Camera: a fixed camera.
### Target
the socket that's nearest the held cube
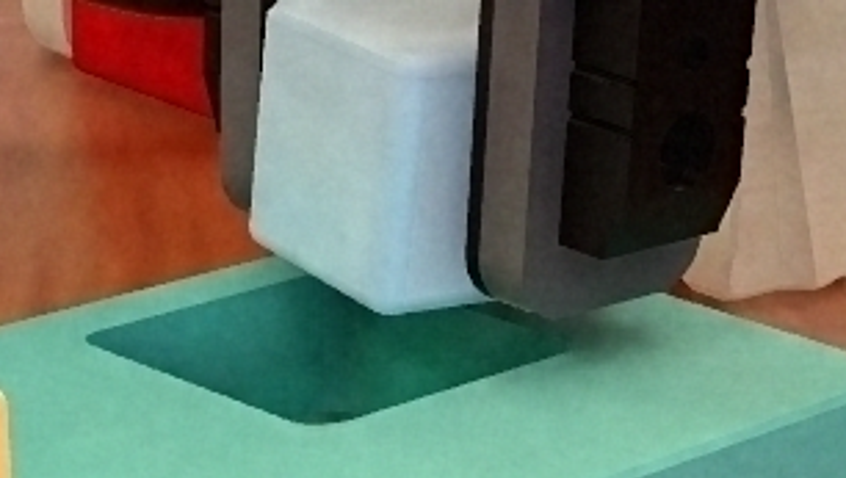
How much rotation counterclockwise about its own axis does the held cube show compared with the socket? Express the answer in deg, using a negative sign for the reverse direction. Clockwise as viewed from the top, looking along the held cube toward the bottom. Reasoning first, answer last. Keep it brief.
Across its bottom, its midline runs from [308, 281] to [568, 245]
Matched to the socket, that would run from [331, 291] to [545, 236]
So it's rolled about 14° clockwise
Answer: -14
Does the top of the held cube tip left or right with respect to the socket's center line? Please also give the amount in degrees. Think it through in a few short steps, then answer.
Bottom at [441, 263]
20 mm back along its center line: [449, 36]
If it were straight, that would be at [446, 36]
The difference has a component of 3.0 px right
At about 11.85 px/mm, that's 3.0 / 11.85 = 0.3 mm
Its top leans asin(0.3 / 20) = 1° that way, so its bottom points left
Answer: right, 1 deg
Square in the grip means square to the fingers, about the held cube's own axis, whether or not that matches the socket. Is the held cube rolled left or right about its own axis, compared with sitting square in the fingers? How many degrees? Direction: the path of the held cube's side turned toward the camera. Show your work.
Across its bottom, its midline runs from [308, 281] to [568, 245]
Square in the fingers, that would run from [330, 290] to [546, 236]
So it's rolled about 14° left
Answer: left, 14 deg
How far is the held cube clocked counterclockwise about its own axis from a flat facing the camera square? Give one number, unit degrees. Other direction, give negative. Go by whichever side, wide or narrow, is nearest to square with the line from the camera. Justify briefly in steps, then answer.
Across its bottom, its midline runs from [308, 281] to [568, 245]
Square to the camera, that would run from [290, 256] to [592, 269]
So it's rolled about 31° counterclockwise
Answer: +31
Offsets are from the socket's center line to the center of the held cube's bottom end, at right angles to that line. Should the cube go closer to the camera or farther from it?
Closer
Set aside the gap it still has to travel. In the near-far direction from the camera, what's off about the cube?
It's too far from the camera.
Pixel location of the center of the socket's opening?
[329, 342]
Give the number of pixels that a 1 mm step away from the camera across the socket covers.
3.8
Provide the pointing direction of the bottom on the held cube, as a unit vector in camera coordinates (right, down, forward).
[-0.06, 0.92, 0.38]
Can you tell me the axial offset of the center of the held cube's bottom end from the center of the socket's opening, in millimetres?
4.4 mm
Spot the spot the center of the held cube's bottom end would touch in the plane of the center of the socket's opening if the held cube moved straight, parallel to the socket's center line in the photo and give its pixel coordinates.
[440, 311]
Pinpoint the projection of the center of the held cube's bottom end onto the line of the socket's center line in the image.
[329, 293]
